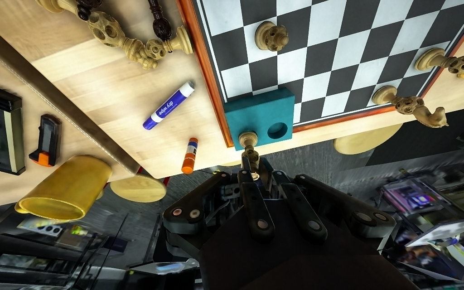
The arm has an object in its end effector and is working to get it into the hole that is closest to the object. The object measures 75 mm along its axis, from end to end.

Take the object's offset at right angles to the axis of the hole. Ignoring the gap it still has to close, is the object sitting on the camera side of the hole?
Yes
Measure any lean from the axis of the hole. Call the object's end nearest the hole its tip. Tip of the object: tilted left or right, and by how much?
Right by 4°
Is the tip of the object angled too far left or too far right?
Too far right
